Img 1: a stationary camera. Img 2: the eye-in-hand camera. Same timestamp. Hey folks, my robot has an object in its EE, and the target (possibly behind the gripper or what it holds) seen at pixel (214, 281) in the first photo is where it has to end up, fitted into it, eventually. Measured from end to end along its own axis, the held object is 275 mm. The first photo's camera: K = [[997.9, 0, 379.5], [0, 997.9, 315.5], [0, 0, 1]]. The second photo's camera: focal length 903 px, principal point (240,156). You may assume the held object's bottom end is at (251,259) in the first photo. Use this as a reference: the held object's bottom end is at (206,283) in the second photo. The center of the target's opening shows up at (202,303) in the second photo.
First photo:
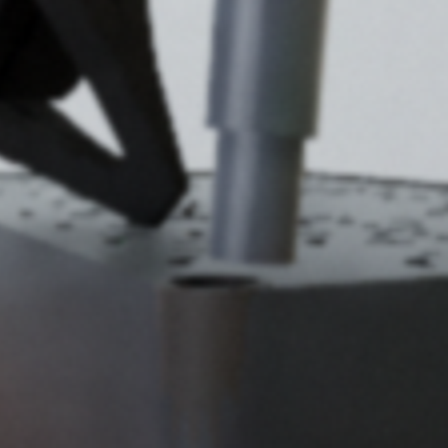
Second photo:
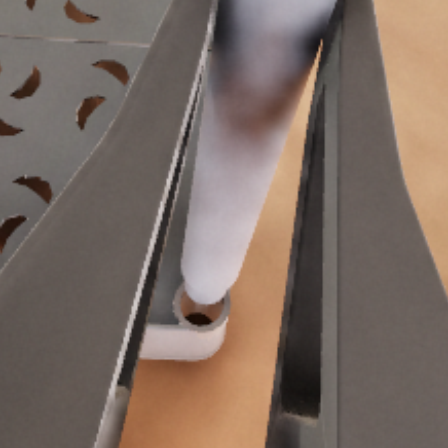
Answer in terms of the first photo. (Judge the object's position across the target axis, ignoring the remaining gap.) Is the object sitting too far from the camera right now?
Yes

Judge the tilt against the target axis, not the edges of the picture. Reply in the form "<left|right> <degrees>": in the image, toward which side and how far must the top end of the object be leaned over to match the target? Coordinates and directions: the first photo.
left 5

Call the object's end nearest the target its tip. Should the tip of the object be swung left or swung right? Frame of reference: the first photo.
It should be swung right.
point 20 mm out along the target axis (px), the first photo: (212,139)
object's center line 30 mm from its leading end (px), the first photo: (268,47)
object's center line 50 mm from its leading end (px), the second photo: (219,226)
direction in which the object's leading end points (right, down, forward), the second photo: [-0.10, 0.40, 0.91]
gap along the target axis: 3.0 mm
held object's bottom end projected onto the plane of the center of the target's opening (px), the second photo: (205,285)
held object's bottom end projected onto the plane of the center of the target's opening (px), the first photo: (251,280)

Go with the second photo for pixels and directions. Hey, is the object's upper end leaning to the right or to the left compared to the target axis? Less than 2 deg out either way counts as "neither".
neither
